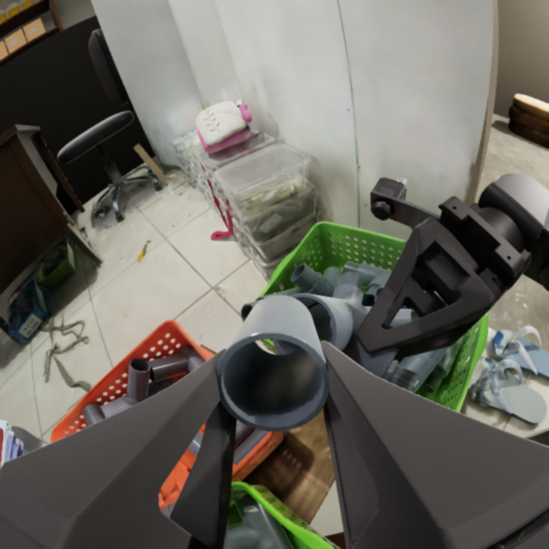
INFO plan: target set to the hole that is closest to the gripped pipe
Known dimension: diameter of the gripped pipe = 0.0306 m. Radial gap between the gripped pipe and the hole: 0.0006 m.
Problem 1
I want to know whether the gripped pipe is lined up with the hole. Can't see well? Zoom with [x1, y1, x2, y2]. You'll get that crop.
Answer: [120, 200, 380, 460]
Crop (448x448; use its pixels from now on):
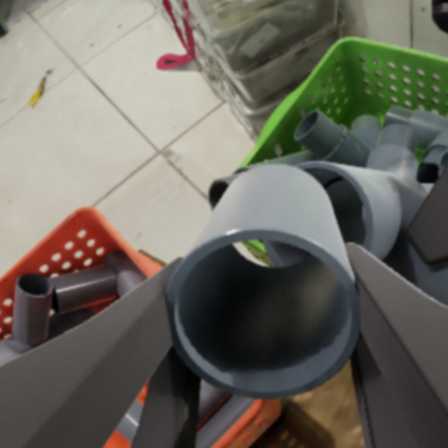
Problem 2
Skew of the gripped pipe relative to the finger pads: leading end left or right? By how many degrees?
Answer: 1° right
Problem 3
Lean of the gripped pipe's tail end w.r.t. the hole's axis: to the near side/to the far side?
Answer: near side
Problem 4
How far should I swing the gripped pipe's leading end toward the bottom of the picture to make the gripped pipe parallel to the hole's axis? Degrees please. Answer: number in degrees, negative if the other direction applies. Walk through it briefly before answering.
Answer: Leading end at [275, 220]
50 mm back along its center line: [264, 304]
If it were straight, that would be at [138, 229]
The difference has a component of 82.6 px toward the bottom of the picture
At about 5.82 px/mm, that's 82.6 / 5.82 = 14.2 mm
Its tail end leans asin(14.2 / 50) = 16° that way, so its leading end points toward the top of the picture
=> 16
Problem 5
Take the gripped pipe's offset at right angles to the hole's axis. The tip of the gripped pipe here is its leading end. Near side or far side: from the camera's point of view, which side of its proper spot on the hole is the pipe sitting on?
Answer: Far side
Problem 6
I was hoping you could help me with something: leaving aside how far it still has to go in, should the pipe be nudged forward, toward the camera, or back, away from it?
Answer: forward
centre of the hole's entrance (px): [313, 224]
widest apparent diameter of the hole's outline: 109 px
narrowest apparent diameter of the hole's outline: 100 px
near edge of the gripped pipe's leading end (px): [331, 206]
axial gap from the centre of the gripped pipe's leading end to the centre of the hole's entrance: 18.1 mm
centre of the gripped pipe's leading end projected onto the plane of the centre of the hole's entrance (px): [304, 217]
